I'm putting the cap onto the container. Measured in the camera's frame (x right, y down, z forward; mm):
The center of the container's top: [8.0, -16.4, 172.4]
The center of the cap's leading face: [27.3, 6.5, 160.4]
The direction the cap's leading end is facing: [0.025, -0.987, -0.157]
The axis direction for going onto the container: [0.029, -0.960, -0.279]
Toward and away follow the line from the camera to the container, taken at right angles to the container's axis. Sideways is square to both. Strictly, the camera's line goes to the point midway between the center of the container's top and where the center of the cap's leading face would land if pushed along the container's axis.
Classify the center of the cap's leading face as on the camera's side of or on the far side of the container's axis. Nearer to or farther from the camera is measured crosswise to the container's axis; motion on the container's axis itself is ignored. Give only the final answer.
Camera's side

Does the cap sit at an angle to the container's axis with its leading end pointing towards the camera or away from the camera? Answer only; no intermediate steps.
Away

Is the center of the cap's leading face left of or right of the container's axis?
Right

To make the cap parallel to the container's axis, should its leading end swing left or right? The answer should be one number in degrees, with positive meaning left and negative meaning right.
-1
